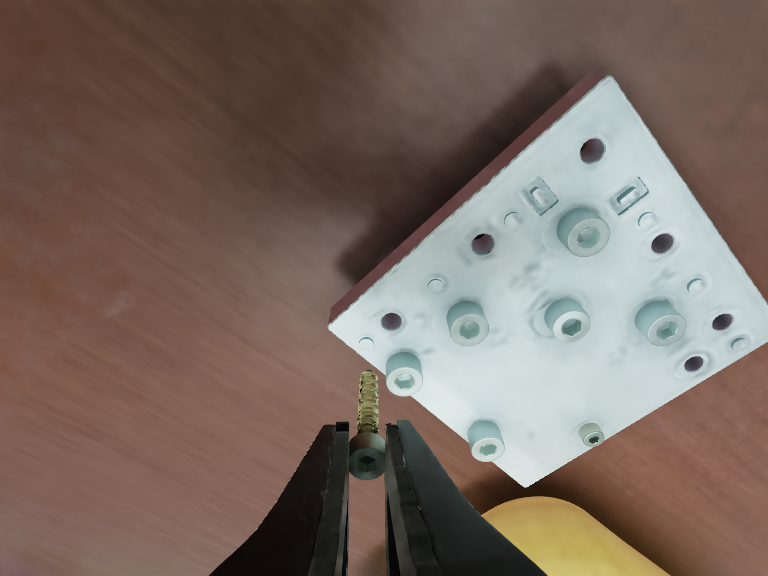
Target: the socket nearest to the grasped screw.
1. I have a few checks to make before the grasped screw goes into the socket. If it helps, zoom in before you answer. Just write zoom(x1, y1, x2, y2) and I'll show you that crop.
zoom(240, 270, 460, 490)
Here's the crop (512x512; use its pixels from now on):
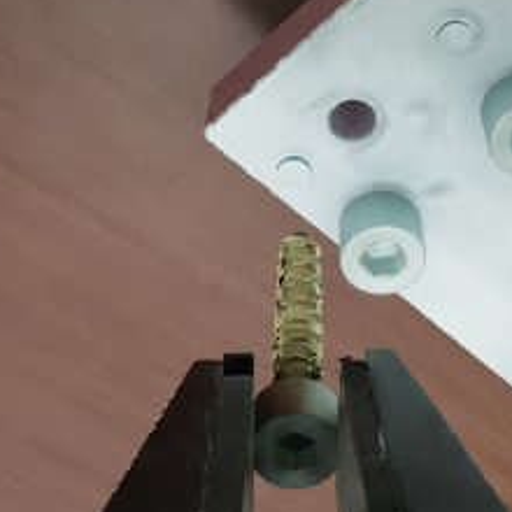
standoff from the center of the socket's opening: 30.5 mm
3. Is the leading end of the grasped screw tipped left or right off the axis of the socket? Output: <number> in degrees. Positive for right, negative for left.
0
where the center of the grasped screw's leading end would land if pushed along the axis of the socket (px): (303,110)
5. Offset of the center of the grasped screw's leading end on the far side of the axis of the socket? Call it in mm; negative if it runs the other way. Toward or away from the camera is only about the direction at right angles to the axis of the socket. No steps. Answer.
-1.9
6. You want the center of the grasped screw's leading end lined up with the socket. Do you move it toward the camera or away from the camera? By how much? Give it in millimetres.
away, 1.9 mm
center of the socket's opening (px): (352,120)
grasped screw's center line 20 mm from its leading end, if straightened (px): (297,373)
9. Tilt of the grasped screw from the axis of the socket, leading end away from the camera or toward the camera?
away
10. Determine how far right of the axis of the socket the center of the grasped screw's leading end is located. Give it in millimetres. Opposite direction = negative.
-7.0
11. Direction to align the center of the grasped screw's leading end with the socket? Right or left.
right
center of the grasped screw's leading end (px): (300,246)
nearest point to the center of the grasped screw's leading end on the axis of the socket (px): (360,258)
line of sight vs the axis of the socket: 32°
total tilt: 9°
